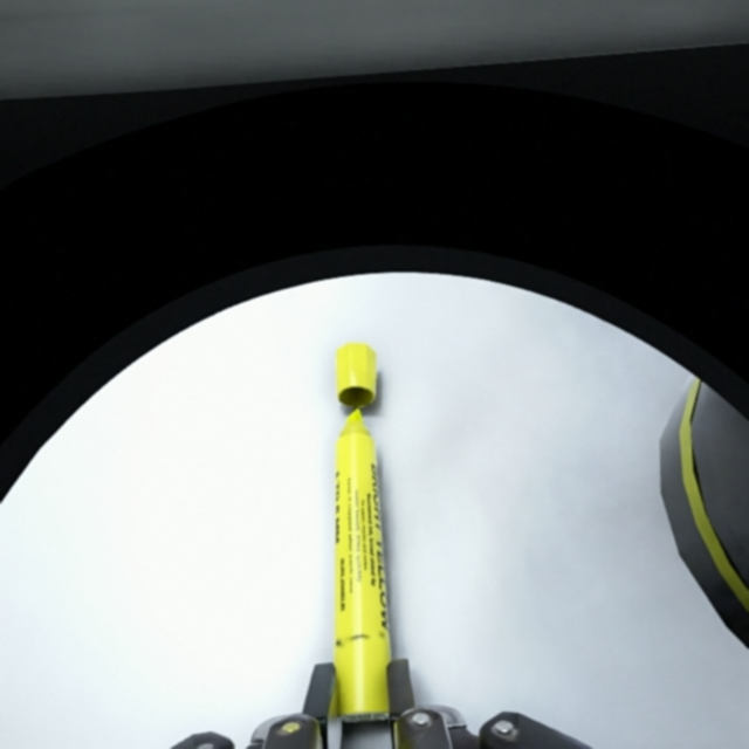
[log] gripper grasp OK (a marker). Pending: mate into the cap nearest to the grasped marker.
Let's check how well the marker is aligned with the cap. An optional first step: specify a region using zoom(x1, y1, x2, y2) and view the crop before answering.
zoom(290, 340, 410, 460)
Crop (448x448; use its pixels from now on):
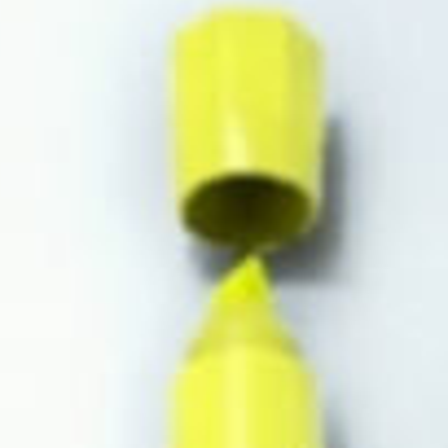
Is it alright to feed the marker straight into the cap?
Yes. It's lined up and straight, so guide it straight in.
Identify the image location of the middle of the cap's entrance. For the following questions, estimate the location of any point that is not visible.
[247, 212]
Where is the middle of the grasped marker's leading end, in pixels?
[243, 263]
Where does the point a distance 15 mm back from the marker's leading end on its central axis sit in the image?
[247, 378]
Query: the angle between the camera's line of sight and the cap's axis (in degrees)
55
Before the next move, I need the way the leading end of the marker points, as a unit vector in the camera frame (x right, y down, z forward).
[-0.05, -0.78, 0.62]
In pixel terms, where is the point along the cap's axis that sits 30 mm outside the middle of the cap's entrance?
[250, 446]
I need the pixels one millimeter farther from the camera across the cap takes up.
5.1
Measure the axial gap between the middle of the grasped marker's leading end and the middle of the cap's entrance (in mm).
6.8
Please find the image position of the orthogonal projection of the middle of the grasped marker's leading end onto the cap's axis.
[247, 261]
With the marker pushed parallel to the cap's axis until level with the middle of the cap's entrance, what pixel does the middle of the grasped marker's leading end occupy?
[242, 213]
